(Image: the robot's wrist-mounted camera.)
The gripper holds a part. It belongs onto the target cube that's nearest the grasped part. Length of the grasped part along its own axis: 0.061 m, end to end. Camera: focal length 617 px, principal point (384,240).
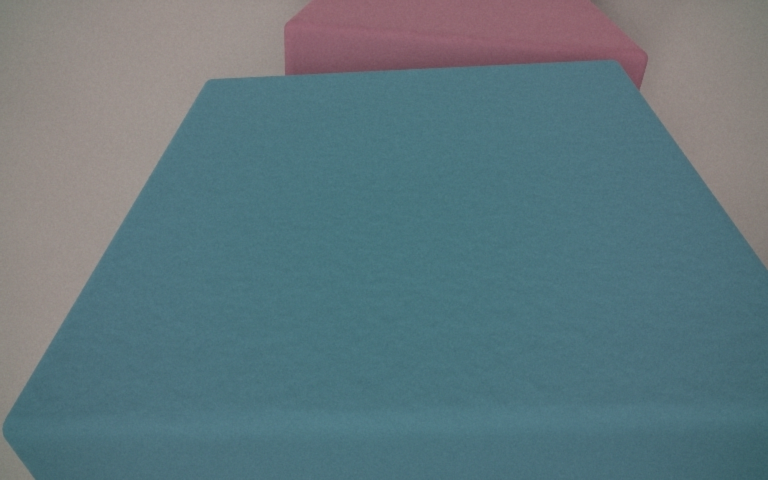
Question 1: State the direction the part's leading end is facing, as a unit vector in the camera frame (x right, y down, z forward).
[0.02, -0.62, 0.79]

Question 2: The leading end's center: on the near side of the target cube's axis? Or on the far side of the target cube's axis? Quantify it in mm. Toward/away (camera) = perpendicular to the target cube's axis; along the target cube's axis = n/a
0 mm

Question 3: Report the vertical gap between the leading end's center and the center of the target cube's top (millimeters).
11 mm

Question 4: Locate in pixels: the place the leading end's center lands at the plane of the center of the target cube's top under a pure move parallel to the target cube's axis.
(417,201)

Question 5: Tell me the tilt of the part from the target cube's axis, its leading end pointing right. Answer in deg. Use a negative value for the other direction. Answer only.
-4

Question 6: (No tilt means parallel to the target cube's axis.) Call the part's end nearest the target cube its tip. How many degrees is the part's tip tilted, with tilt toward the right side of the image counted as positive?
-4°

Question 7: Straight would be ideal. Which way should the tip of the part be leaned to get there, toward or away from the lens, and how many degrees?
Away from the lens, 7°

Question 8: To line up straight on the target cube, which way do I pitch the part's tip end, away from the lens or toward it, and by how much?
Away from the lens, 7°

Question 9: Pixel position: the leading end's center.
(414,231)

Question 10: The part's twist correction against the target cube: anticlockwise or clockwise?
The twist correction is clockwise.

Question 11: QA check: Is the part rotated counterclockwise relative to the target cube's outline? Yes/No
Yes

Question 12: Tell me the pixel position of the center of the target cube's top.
(443,201)

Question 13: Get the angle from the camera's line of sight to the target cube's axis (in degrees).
27°

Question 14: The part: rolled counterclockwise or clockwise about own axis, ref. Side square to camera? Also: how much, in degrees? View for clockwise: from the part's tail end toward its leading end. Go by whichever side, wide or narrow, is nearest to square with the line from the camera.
0°

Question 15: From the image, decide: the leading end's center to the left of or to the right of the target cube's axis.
left

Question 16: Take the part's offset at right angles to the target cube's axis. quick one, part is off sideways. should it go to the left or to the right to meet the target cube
to the right
